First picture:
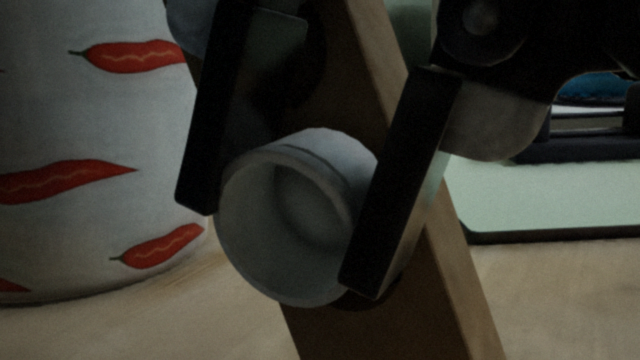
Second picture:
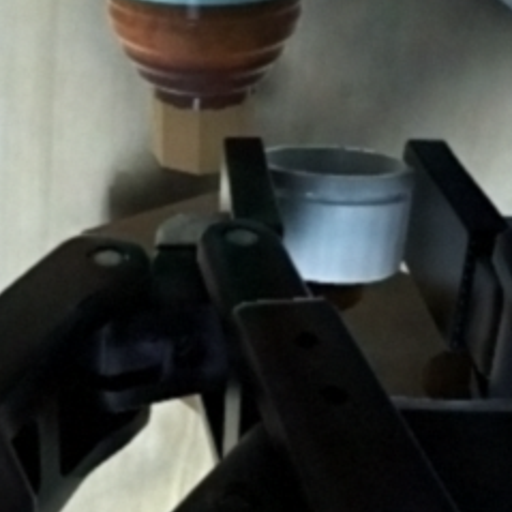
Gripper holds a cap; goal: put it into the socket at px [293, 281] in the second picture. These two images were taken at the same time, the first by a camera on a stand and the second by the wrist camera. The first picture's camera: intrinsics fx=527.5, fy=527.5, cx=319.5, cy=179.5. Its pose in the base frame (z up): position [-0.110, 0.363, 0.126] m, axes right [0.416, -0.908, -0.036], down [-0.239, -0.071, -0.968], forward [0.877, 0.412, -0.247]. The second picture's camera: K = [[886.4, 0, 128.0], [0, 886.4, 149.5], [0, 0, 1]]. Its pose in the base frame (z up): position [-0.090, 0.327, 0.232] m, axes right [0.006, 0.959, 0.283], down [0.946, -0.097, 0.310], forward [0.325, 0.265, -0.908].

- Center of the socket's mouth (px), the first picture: [342, 253]
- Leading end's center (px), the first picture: [331, 191]
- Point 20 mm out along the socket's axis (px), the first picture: [305, 288]
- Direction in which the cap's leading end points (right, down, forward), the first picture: [0.47, -0.35, 0.81]
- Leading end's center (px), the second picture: [324, 261]
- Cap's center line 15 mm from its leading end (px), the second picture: [330, 184]
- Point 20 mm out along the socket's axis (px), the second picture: [298, 195]
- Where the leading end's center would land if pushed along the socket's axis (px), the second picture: [320, 329]
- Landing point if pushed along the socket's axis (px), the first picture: [356, 175]
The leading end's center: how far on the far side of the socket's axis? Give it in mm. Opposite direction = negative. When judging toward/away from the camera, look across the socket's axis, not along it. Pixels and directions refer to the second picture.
-19.2
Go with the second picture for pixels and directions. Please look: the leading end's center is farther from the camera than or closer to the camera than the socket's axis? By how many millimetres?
Closer, 19.2 mm
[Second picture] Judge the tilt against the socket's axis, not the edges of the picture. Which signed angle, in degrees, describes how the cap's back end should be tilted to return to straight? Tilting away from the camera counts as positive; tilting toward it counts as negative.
-8°
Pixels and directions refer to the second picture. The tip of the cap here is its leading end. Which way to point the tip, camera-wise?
Away from the camera.
